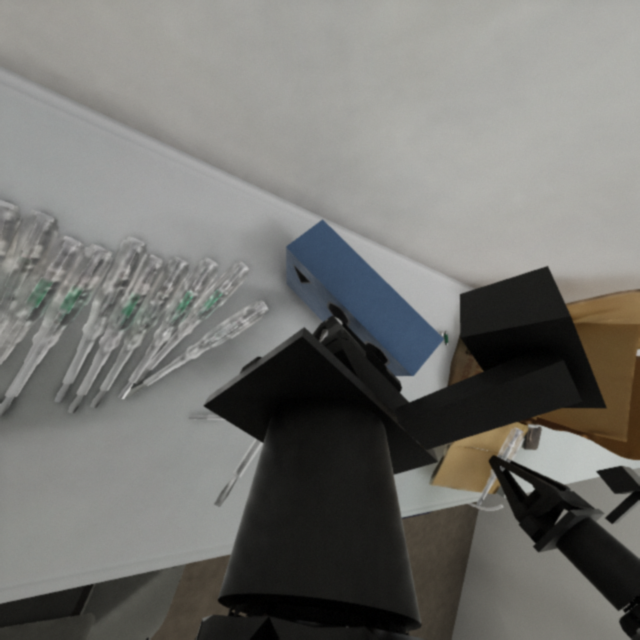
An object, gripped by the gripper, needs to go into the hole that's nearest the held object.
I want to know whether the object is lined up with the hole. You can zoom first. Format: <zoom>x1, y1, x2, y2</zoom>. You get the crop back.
<zoom>300, 260, 400, 360</zoom>
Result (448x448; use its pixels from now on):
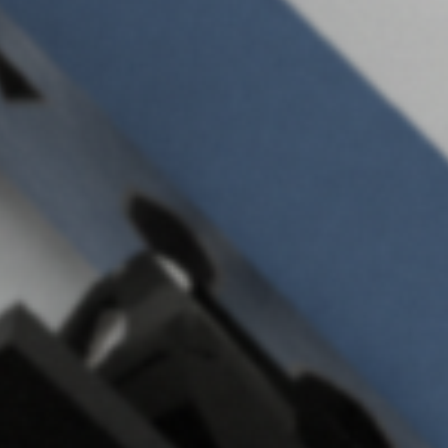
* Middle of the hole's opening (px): (172, 244)
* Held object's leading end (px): (163, 274)
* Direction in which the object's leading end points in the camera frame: [0.51, -0.74, 0.44]
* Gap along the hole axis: 6 mm
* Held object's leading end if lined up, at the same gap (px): (152, 262)
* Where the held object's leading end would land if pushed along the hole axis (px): (182, 255)
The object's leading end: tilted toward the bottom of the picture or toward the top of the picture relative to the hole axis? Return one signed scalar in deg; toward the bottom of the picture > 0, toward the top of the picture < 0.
-12
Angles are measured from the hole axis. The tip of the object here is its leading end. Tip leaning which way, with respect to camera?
Away from the camera.
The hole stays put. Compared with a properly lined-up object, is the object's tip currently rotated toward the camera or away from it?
The tip is rotated 10° away from the camera.
